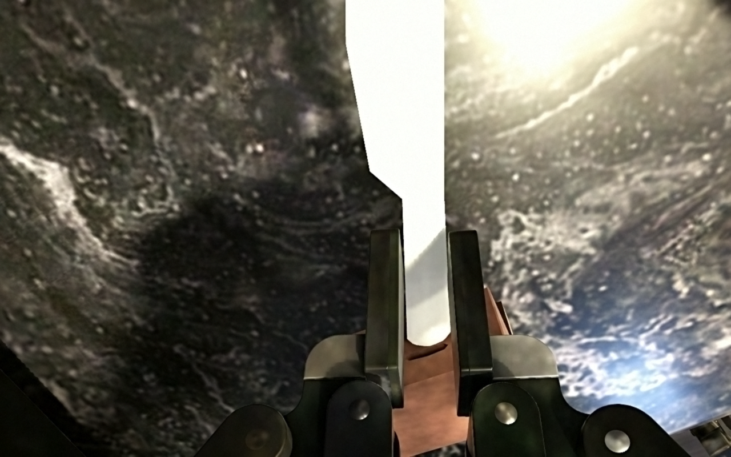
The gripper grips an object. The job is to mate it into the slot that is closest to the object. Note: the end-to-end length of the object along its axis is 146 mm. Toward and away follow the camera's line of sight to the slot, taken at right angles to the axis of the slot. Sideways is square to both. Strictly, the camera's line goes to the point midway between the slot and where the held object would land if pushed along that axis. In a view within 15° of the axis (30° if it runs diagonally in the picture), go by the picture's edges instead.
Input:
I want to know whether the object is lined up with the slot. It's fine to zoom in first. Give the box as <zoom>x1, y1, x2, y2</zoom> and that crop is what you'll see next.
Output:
<zoom>280, 220, 460, 400</zoom>
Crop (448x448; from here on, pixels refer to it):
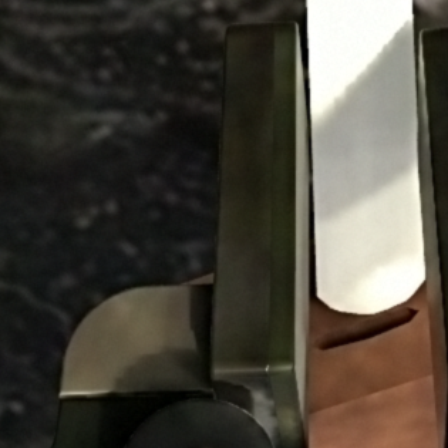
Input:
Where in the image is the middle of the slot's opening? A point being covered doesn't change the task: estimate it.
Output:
(364, 330)
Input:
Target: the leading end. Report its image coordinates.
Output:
(373, 307)
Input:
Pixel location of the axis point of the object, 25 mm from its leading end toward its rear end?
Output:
(363, 202)
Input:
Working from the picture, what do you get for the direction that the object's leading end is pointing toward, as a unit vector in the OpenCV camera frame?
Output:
[0.13, 0.61, 0.78]
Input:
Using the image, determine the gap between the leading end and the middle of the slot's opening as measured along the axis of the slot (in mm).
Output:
1
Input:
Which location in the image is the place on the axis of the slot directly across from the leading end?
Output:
(362, 326)
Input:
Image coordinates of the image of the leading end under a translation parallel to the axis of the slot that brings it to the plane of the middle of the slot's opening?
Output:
(376, 311)
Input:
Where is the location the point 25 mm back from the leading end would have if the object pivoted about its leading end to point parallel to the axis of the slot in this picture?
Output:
(302, 192)
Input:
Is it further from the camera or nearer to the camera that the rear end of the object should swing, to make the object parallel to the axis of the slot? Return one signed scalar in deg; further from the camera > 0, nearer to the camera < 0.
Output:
12
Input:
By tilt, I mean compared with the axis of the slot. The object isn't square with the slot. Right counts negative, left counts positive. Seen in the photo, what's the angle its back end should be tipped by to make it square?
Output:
12°
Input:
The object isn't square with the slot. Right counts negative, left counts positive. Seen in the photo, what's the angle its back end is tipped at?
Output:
-12°
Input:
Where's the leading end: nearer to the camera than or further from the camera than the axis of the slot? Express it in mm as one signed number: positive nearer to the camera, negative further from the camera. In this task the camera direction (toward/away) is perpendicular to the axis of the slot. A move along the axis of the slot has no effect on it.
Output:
-1
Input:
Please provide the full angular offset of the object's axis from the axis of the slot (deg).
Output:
17
